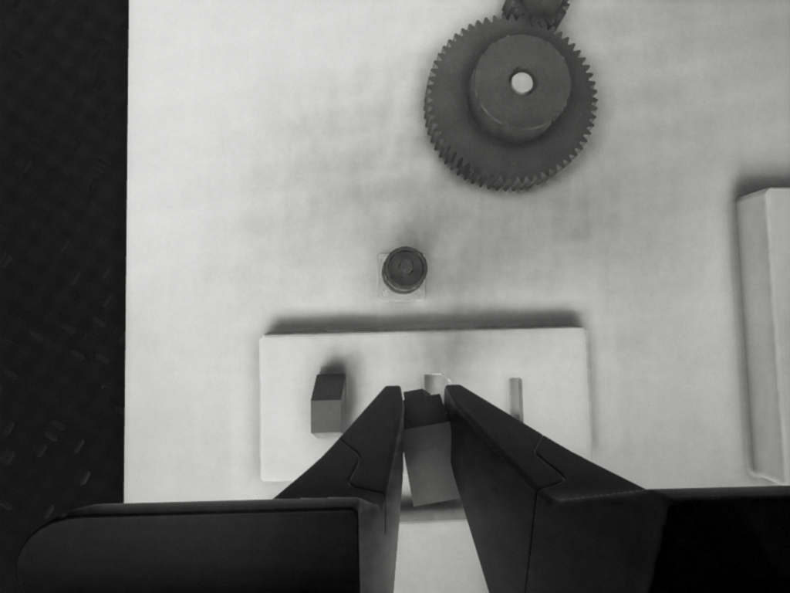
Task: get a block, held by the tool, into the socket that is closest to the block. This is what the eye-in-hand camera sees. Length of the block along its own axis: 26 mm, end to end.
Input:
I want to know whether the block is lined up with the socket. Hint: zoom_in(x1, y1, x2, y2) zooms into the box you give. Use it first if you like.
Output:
zoom_in(340, 340, 480, 480)
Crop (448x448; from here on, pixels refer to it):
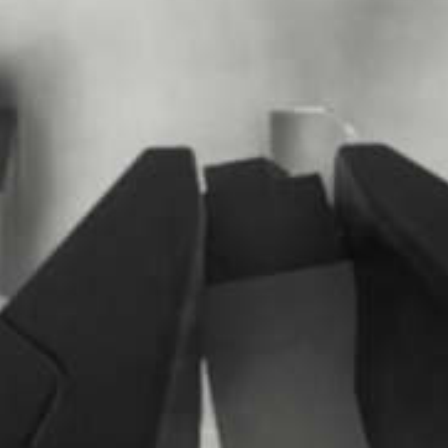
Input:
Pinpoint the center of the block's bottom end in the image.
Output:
(257, 238)
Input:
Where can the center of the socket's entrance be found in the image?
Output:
(315, 193)
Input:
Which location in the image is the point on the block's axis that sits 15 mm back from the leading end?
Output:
(275, 322)
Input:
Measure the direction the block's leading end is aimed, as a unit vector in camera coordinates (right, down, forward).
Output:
[-0.04, -0.19, 0.98]
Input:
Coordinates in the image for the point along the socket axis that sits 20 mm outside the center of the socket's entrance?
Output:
(346, 237)
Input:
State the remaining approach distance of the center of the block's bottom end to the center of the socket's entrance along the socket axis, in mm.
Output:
Can't tell exactly from nearly end-on: roughly 5 to 21 mm. A side view would help.
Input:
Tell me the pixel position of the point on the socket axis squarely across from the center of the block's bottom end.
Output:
(340, 229)
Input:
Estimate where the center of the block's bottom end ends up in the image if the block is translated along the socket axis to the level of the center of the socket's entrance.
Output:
(241, 201)
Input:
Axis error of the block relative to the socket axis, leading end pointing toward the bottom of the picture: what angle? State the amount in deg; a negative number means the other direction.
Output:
-13.7
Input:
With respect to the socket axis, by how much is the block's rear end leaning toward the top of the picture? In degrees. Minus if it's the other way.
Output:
-13.7
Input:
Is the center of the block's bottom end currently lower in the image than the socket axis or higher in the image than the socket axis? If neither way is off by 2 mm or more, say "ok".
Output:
ok
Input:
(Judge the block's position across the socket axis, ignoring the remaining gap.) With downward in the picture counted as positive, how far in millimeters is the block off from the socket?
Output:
+1 mm
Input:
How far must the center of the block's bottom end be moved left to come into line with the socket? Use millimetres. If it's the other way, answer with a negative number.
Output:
-8
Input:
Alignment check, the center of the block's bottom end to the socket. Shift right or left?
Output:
Right
